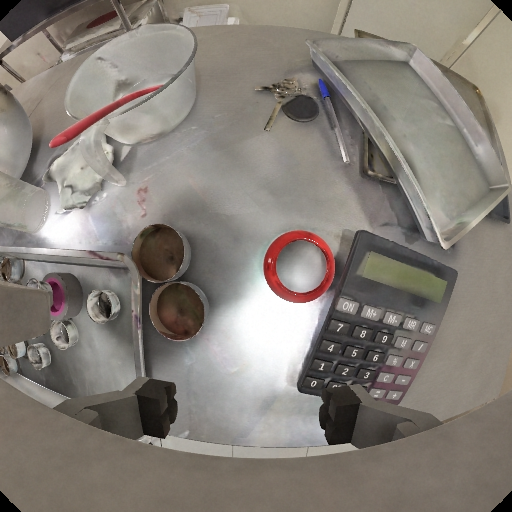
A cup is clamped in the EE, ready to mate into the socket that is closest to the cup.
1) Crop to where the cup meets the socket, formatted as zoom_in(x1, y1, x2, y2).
zoom_in(0, 230, 100, 330)
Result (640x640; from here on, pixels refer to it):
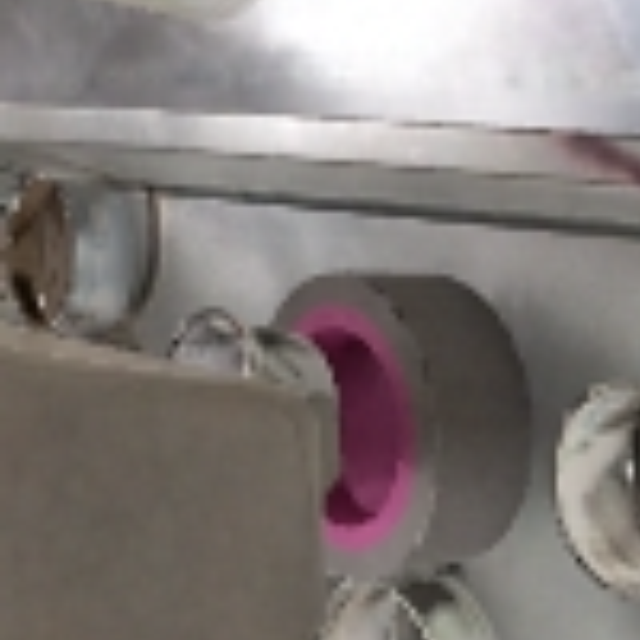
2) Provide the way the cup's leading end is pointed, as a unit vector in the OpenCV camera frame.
[0.09, 0.22, 0.97]
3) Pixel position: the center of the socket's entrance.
(338, 427)
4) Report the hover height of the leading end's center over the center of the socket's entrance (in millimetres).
13.9
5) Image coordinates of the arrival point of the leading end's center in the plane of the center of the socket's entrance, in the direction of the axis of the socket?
(337, 426)
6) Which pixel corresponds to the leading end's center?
(292, 431)
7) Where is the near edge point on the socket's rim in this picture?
(399, 421)
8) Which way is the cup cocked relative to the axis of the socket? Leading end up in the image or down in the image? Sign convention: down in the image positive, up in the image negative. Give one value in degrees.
+9
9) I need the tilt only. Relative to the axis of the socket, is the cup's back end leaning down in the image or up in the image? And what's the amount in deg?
9° up
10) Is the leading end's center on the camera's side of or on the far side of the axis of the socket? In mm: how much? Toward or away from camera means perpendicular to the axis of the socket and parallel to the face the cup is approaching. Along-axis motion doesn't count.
Unclear from this view: somewhere between 6.0 mm to the camera's side and 4.0 mm to the far side. I'd look again from closer, or from another side.
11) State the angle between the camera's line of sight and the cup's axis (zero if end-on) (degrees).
55
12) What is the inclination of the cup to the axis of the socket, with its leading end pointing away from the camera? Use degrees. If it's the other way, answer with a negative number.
-4
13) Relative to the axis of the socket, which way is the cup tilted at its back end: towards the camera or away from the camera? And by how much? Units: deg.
4° away
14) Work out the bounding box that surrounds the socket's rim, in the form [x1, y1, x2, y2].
[280, 327, 400, 527]
